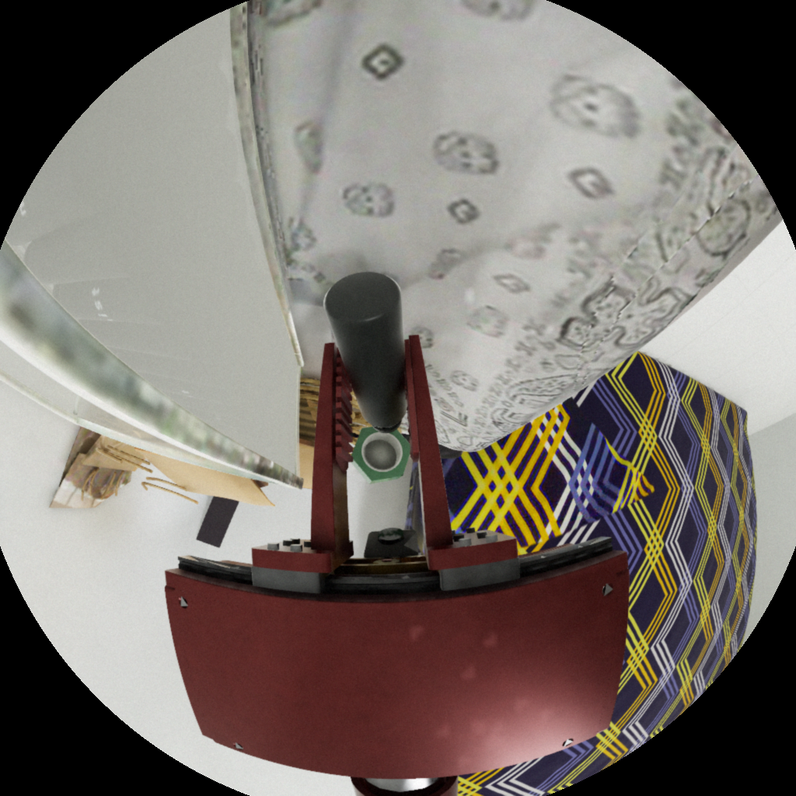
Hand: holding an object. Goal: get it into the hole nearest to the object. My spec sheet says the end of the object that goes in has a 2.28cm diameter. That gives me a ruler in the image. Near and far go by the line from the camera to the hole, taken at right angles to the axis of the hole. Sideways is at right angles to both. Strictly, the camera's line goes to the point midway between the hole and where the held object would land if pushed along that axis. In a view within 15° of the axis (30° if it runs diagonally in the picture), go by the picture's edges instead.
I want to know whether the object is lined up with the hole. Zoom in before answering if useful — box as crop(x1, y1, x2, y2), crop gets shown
crop(260, 290, 500, 530)
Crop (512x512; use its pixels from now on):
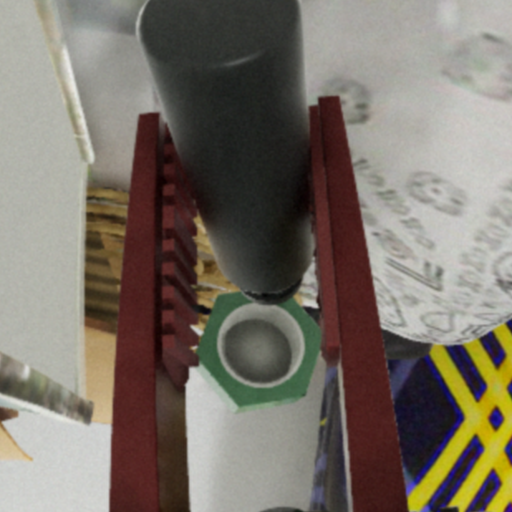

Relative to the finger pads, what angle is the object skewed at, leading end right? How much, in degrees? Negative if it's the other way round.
0

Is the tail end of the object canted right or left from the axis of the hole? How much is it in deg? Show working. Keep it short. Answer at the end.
Leading end at (270, 276)
50 mm back along its center line: (245, 160)
If it were straight, that would be at (309, 188)
The difference has a component of 70.5 px left
At about 5.53 px/mm, that's 70.5 / 5.53 = 12.7 mm
Its tail end leans asin(12.7 / 50) = 15° that way, so its leading end points right
Final answer: Left, 15 degrees

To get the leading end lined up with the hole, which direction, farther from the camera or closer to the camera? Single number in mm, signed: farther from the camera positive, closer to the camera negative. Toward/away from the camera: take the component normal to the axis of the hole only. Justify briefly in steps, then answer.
Leading end at (270, 276), hole at (261, 344)
Gap along the axis ≈ 34.9 mm
Pushed straight in, it lands at (254, 311)
Its miss has a component of 25.9 px farther from the camera
Scale that way ≈ 3.19 px/mm
Offset = 25.9 / 3.19 = 8.1 mm
Final answer: -8.1

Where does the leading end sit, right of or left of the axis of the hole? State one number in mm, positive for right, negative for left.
-6.2

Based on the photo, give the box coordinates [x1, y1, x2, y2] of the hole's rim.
[221, 306, 300, 383]

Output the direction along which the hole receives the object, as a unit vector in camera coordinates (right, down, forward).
[-0.17, 0.38, 0.91]
